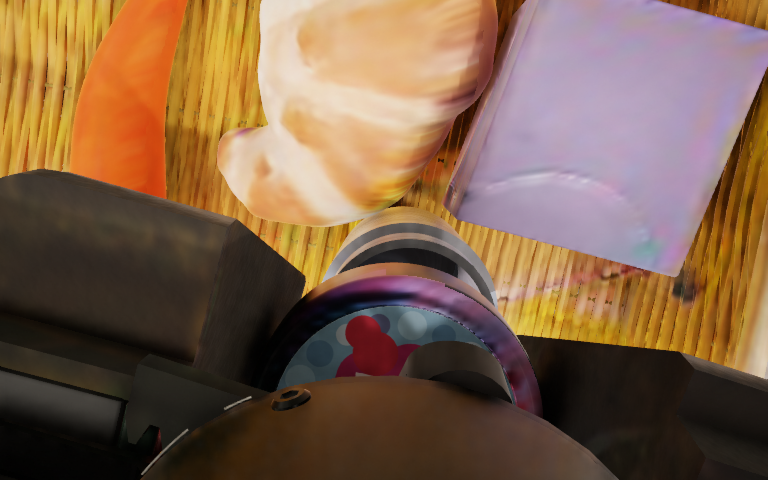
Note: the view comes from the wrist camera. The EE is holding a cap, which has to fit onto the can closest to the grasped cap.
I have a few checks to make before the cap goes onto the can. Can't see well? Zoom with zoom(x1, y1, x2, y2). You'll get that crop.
zoom(220, 120, 580, 480)
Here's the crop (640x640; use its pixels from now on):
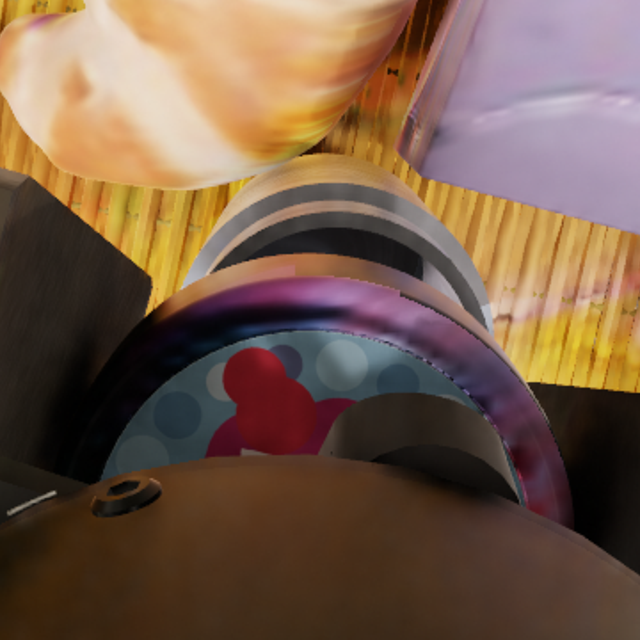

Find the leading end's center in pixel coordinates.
x=308, y=487

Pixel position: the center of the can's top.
x=335, y=367

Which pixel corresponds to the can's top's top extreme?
x=335, y=209

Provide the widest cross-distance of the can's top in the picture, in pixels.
315 px

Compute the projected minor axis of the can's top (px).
303 px

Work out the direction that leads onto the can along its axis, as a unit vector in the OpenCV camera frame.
[0.01, -0.12, 0.99]

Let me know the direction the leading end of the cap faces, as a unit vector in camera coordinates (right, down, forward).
[0.01, -0.10, 0.99]

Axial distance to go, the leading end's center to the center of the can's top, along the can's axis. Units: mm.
Hard to tell from nearly end-on: probably 20 to 38 mm. A look from the side would help.

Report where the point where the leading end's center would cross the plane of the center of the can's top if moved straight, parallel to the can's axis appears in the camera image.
x=307, y=408

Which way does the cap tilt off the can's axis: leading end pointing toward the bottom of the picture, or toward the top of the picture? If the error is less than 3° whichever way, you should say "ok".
ok

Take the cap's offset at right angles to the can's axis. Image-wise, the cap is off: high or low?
Low

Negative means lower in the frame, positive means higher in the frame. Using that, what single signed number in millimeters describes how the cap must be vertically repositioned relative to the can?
+5.4 mm

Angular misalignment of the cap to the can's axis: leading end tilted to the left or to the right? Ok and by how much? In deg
0°
